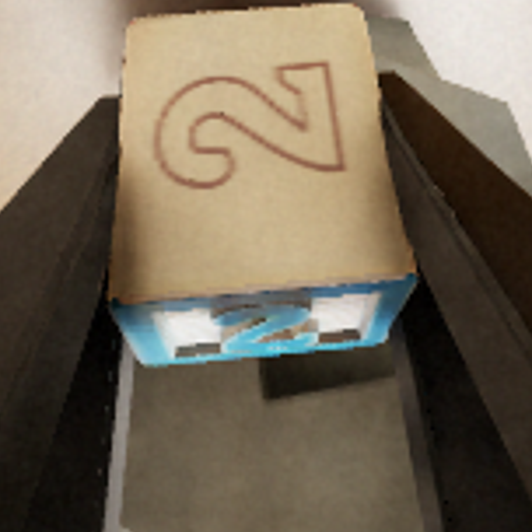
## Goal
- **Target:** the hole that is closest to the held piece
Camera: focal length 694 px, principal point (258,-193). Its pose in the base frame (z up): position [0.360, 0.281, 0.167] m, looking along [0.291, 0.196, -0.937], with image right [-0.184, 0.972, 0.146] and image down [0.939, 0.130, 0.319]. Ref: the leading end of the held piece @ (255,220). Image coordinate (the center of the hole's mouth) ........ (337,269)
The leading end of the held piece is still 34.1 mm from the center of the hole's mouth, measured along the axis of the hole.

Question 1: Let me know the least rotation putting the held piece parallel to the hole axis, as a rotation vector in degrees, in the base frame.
[0, 0, -1]
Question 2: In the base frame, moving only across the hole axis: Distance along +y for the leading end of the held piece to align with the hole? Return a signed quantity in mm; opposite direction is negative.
14.4
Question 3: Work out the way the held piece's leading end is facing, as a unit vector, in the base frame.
[0.89, 0.23, -0.40]
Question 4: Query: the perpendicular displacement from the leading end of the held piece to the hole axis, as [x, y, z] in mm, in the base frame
[-3.7, 14.4, -0.6]
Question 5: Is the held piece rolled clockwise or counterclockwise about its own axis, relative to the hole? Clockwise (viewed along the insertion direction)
Clockwise
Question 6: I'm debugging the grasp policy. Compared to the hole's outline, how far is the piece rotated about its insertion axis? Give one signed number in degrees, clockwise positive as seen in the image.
4°
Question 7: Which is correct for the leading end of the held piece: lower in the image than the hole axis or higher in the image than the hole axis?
Lower
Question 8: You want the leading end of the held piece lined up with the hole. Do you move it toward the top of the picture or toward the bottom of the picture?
Up
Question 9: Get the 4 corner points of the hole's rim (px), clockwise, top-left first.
(237,188), (398,163), (455,364), (262,401)
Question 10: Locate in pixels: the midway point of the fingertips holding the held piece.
(251,119)
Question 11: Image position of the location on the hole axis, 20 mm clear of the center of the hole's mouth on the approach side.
(349,231)
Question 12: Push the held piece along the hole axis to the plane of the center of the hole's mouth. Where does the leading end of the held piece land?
(254,289)
